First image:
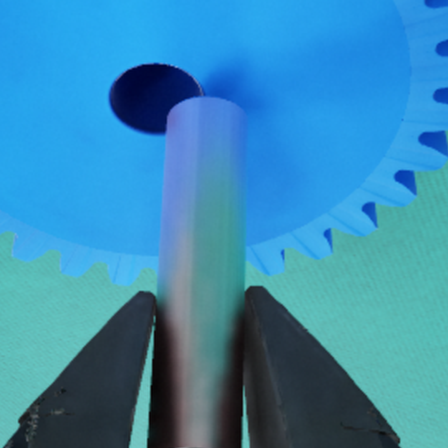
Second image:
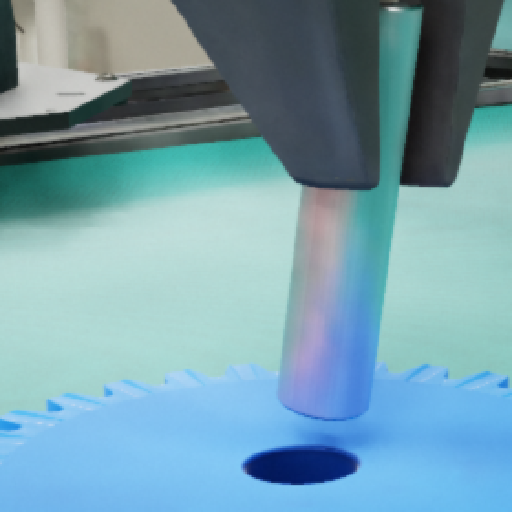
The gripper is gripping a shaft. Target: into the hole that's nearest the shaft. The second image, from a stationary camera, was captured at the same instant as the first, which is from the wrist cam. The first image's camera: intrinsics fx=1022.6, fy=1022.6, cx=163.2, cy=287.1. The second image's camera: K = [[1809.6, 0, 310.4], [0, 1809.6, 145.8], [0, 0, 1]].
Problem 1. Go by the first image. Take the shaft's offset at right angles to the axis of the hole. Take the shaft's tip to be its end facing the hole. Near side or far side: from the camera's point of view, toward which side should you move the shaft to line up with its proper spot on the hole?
Far side
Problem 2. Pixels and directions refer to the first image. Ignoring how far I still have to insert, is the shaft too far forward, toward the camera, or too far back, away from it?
It's too far forward.
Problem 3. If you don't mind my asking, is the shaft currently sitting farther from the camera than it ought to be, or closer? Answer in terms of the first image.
closer
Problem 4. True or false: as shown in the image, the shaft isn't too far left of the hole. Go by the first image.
True
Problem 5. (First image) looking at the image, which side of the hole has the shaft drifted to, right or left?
right
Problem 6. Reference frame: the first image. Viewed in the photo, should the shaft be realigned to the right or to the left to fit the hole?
Left
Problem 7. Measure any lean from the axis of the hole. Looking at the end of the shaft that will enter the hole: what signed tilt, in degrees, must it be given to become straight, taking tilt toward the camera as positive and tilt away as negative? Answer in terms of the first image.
-10.3°
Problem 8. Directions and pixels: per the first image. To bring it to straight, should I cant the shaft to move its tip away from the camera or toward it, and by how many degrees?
Tip away from the camera, 10.3°
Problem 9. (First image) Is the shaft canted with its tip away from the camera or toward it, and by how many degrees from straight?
Tip toward the camera, 10.3°
